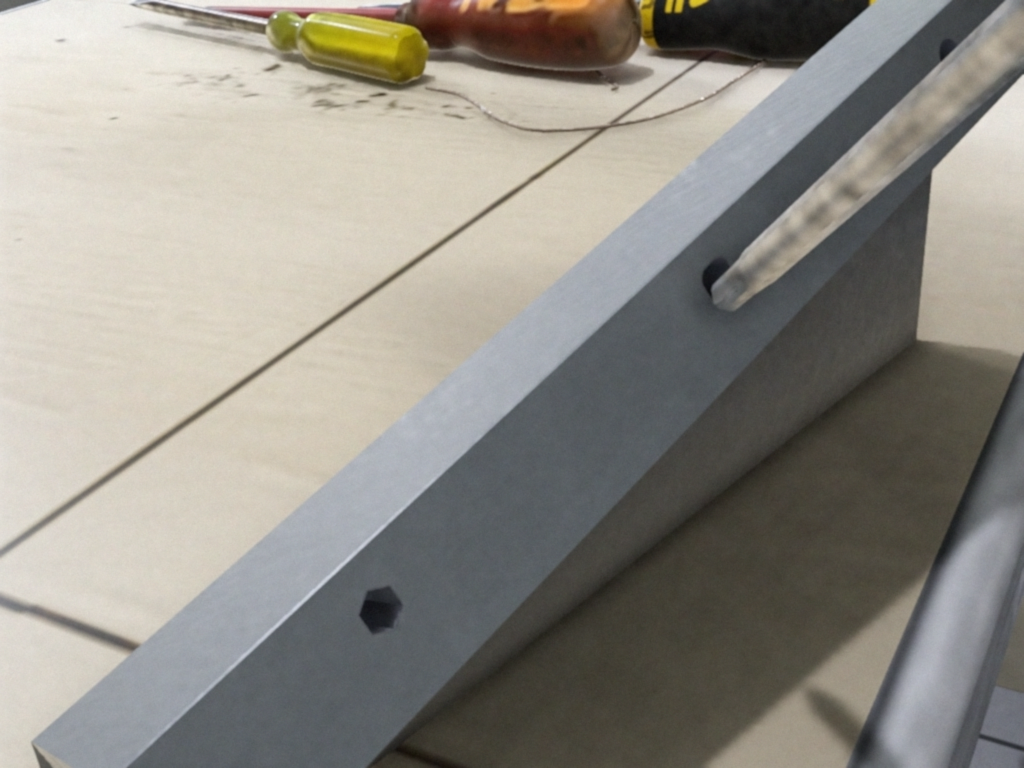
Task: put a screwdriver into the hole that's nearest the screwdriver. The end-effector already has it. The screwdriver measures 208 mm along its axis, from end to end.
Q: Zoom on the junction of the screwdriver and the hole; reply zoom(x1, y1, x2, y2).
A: zoom(610, 170, 900, 460)
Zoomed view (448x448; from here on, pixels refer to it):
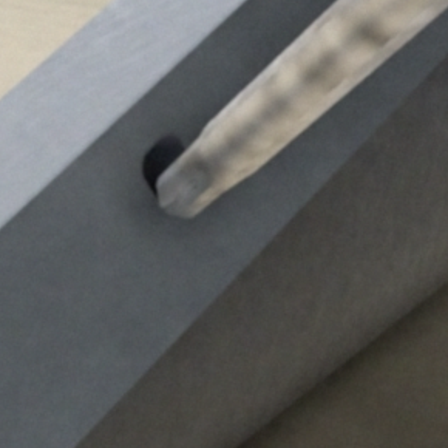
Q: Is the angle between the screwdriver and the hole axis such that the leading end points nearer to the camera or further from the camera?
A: further
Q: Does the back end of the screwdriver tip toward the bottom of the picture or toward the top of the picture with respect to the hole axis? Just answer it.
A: up
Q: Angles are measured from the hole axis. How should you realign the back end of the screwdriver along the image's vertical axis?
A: Tilt it down
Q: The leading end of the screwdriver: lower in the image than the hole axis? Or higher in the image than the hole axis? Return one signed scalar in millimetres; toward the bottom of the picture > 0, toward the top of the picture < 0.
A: +3
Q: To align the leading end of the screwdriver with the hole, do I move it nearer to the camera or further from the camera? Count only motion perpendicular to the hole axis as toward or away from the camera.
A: further
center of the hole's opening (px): [169, 170]
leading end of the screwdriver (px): [166, 206]
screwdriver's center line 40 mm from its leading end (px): [363, 28]
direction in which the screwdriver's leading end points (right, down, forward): [-0.21, 0.27, 0.94]
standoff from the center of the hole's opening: 3 mm
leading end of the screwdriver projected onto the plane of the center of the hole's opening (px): [146, 210]
